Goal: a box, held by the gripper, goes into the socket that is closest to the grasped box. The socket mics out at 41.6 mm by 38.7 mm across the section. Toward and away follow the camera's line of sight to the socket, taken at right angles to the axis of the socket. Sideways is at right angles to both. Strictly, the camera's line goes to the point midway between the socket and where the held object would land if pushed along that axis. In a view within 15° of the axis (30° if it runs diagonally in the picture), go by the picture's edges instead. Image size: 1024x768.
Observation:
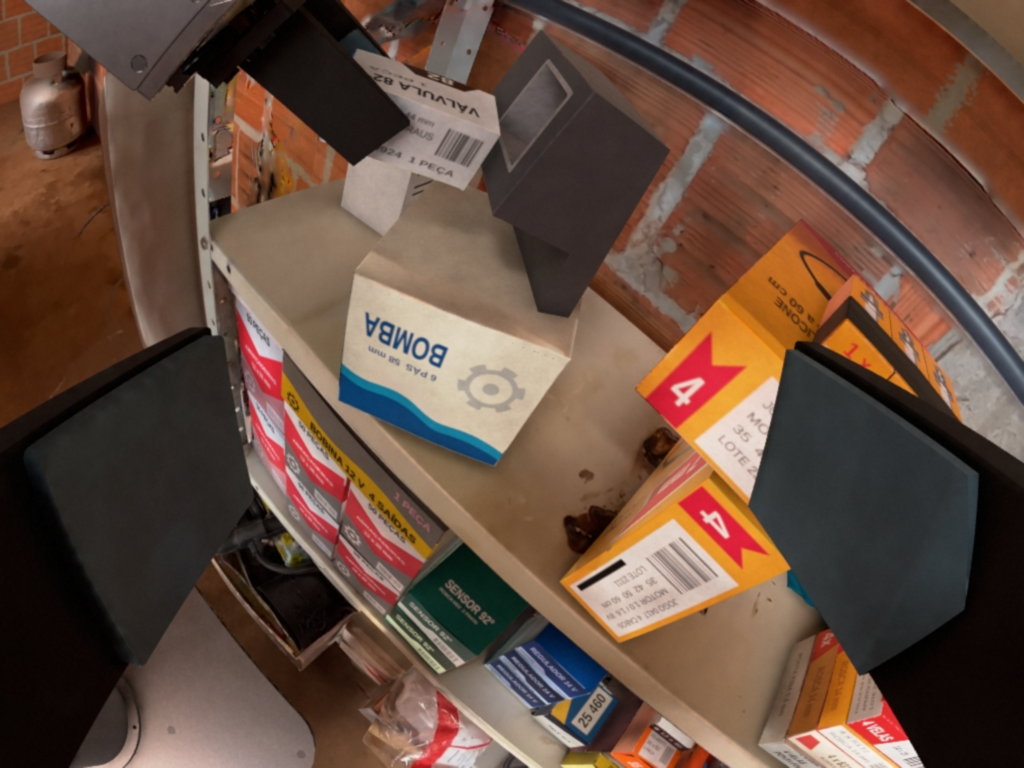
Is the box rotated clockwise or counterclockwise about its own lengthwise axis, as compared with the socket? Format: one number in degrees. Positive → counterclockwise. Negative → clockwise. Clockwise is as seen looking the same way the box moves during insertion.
-7.4

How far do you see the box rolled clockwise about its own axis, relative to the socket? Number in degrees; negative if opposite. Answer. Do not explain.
7.4

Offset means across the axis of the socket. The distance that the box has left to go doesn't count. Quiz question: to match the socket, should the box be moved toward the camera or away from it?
Toward it

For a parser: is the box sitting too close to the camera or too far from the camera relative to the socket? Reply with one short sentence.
It is too far from the camera.

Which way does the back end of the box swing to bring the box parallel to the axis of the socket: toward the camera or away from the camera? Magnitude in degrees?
Toward, 1.5°

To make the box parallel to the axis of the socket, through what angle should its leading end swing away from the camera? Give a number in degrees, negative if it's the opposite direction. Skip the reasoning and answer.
1.5

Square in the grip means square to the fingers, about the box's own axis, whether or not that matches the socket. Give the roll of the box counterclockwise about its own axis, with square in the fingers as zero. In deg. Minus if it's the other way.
-6.9

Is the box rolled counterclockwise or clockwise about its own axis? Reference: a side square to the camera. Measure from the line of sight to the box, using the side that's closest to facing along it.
Clockwise

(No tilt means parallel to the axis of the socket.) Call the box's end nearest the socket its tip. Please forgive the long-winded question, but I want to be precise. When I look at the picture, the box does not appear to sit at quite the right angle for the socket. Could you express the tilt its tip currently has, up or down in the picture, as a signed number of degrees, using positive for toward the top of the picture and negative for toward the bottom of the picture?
+5.3°

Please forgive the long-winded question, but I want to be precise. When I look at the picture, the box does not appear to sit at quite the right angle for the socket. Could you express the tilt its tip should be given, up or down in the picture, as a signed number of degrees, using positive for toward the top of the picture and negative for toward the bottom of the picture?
-5.3°

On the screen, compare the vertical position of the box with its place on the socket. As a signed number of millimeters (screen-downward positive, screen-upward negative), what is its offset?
+23.5 mm
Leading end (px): [479, 142]
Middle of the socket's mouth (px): [529, 111]
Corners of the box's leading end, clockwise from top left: [495, 95], [502, 136], [464, 191], [461, 147]
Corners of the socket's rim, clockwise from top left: [546, 63], [569, 95], [511, 166], [497, 125]
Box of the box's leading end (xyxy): [461, 95, 502, 191]
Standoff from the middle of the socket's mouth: 0.0065 m
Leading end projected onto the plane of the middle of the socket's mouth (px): [491, 148]
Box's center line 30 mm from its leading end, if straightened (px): [423, 114]
